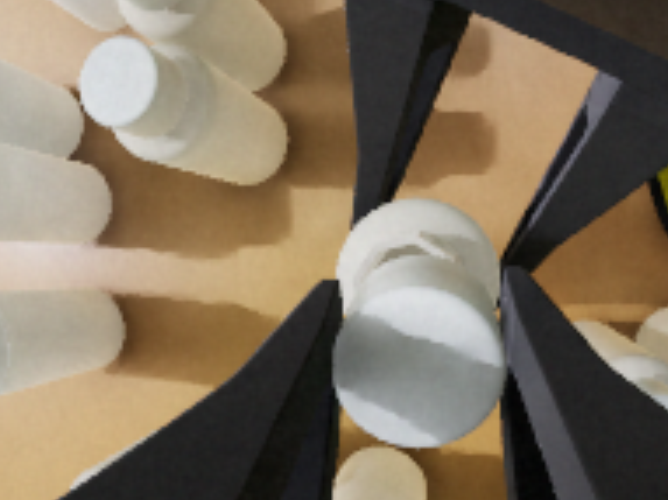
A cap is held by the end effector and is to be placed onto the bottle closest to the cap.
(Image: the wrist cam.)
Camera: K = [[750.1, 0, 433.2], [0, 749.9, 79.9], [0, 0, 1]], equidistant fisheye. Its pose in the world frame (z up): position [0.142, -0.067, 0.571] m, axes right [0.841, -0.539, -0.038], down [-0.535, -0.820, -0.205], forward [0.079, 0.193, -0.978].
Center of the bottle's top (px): (406, 289)
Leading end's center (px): (421, 326)
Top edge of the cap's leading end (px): (421, 253)
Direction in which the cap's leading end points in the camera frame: [0.00, 0.03, 1.00]
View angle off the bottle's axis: 6°
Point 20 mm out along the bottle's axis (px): (397, 298)
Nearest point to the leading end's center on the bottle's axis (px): (402, 293)
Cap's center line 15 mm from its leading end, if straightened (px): (416, 338)
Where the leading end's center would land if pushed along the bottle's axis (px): (424, 320)
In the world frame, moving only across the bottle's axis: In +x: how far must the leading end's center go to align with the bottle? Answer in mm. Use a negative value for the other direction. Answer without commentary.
0.3
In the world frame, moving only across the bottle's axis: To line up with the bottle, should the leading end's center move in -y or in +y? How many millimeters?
6.5 mm +y
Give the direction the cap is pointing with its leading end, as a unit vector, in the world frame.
[0.07, 0.16, -0.98]
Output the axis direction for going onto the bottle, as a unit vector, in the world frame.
[0.00, 0.00, -1.00]
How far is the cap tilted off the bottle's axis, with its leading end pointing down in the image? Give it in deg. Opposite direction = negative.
-10
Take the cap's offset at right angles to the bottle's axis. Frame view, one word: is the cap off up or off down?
down
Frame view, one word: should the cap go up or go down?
up
